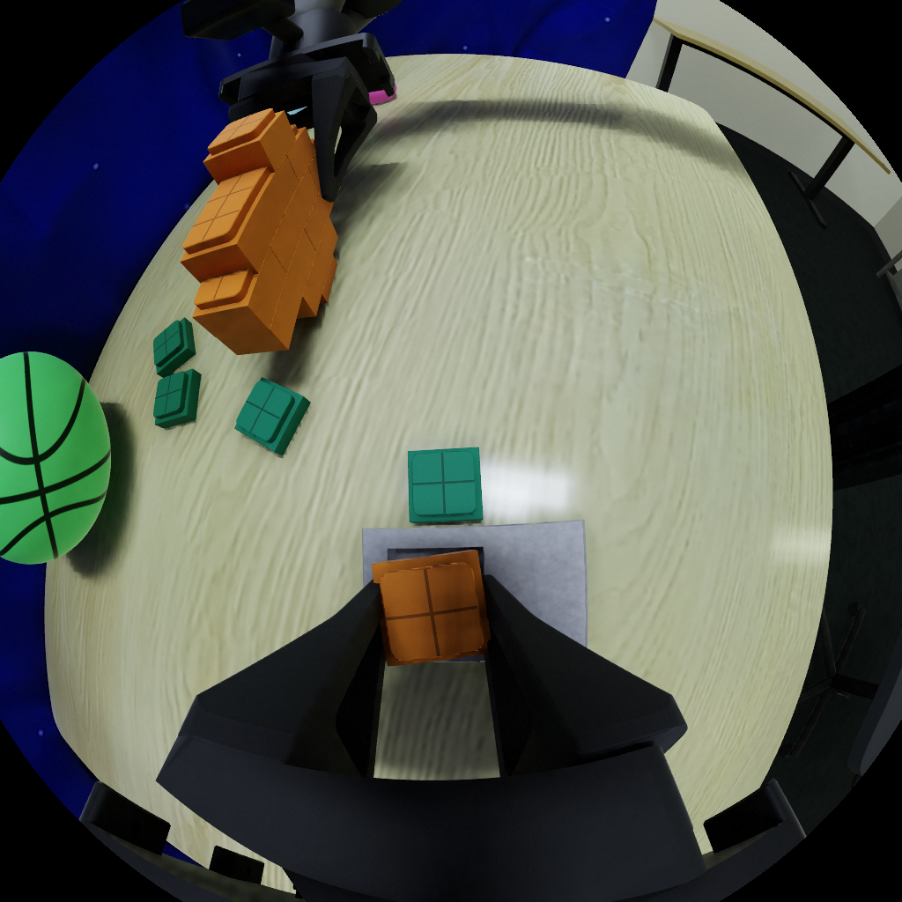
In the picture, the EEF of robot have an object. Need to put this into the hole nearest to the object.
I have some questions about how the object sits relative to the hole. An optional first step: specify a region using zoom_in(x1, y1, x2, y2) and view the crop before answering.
zoom_in(350, 490, 550, 690)
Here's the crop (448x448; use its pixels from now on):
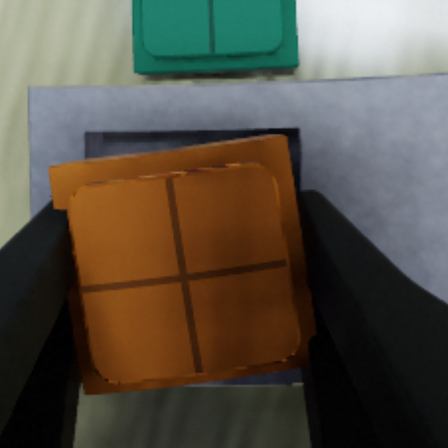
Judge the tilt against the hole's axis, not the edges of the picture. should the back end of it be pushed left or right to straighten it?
left
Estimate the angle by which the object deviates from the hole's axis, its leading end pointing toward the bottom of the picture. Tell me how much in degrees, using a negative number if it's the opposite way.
2
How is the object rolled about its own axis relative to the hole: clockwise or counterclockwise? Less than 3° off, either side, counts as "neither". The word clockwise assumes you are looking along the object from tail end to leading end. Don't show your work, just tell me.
Counterclockwise
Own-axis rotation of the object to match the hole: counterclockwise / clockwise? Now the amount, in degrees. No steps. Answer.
Clockwise, 7°
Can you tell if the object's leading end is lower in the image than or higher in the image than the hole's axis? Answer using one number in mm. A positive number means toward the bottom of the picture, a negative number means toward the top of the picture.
0.5
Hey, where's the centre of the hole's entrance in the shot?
[193, 238]
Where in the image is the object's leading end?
[186, 249]
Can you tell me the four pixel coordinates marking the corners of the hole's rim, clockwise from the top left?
[83, 131], [300, 127], [306, 339], [91, 339]
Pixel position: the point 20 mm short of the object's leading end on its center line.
[184, 272]
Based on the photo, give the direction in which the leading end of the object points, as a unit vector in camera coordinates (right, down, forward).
[-0.04, 0.26, 0.96]
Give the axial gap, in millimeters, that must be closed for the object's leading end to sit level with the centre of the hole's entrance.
Unclear when looking along the axis: probably 4 to 18 mm. A side view would settle it.
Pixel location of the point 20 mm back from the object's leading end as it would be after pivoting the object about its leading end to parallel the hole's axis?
[168, 276]
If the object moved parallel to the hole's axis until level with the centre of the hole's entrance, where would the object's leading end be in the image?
[191, 241]
